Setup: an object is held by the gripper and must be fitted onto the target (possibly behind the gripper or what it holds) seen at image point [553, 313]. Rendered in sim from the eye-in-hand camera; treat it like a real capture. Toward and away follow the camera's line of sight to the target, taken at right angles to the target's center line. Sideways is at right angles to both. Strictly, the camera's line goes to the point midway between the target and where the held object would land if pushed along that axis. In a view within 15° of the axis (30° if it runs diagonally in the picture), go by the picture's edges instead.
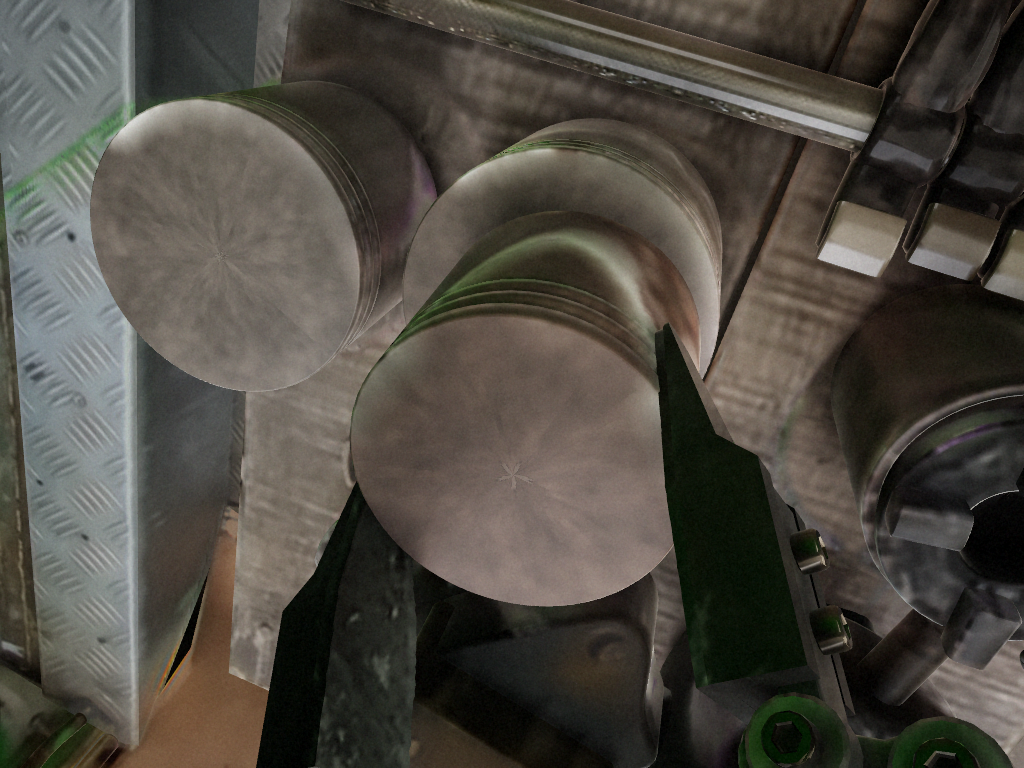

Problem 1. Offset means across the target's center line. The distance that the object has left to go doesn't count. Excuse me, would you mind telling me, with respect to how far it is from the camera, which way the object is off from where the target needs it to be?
Too near the camera
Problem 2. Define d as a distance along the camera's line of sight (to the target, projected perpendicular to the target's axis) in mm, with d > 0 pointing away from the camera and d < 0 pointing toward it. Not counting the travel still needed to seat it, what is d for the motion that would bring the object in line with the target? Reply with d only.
4.8
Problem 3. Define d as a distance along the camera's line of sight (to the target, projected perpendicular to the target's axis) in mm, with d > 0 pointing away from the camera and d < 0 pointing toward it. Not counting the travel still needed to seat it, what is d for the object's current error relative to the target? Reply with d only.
-4.8
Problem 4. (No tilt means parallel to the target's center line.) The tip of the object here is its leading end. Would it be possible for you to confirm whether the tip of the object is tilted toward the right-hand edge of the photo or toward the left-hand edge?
It is tilted toward the left-hand edge.
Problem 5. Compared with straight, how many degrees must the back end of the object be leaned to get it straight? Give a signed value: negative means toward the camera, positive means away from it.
-4°
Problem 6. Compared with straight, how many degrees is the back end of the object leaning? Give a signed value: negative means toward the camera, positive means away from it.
+4°
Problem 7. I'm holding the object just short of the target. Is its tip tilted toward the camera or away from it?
Toward the camera.
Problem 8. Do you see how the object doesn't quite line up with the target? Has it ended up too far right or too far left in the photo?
It's ended up too far right.
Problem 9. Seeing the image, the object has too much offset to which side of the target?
The right
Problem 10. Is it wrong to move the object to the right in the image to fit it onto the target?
Yes
